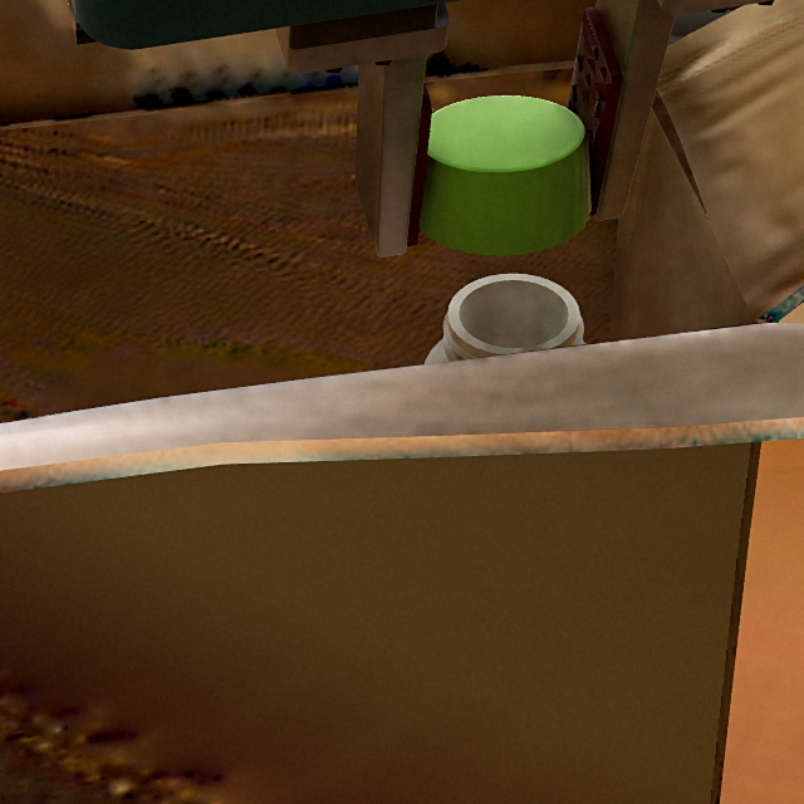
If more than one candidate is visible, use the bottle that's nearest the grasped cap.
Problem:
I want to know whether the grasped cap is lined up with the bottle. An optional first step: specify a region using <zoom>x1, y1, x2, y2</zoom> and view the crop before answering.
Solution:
<zoom>300, 150, 720, 570</zoom>
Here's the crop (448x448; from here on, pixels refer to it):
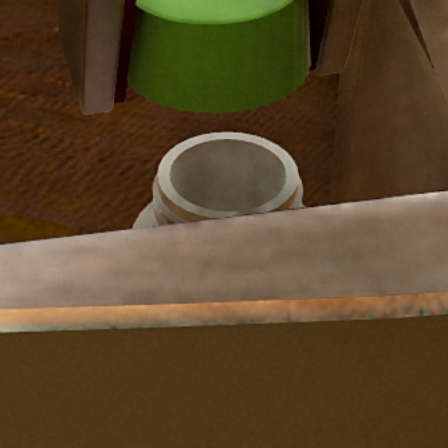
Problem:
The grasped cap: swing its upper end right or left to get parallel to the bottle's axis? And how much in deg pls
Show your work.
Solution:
Bottom at (216, 67)
10 mm back along its center line: (215, 14)
If it were straight, that would be at (217, 18)
The difference has a component of 2.4 px left
At about 6.01 px/mm, that's 2.4 / 6.01 = 0.4 mm
Its upper end leans asin(0.4 / 10) = 2° that way, so its bottom points right
Final answer: 2° right
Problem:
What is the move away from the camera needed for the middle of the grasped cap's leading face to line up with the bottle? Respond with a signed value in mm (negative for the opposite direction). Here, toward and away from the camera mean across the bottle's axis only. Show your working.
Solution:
Bottom at (216, 67), bottle at (228, 174)
Gap along the axis ≈ 26.4 mm
Pushed straight on, it lands at (214, 189)
Its miss has a component of 14.5 px toward the camera
Scale that way ≈ 3.54 px/mm
Offset = 14.5 / 3.54 = 4.1 mm
Final answer: 4.1
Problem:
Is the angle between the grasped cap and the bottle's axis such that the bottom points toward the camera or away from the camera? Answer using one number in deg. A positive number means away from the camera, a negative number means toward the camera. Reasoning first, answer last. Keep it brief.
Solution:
If it were straight, the grasped cap would be seen about 54° from end-on
It's seen about 61° from end-on
Its upper end leans 61 - 54 = 7° away from the camera, so its bottom points toward the camera
Final answer: -7
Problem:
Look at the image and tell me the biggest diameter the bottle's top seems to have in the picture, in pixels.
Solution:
141
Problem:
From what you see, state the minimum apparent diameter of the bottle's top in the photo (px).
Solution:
87
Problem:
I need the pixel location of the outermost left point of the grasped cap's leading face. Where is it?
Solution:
(123, 68)
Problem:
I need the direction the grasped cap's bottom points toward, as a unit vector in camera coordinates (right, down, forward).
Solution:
[0.05, 0.84, 0.54]
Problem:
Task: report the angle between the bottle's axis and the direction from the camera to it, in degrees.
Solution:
52
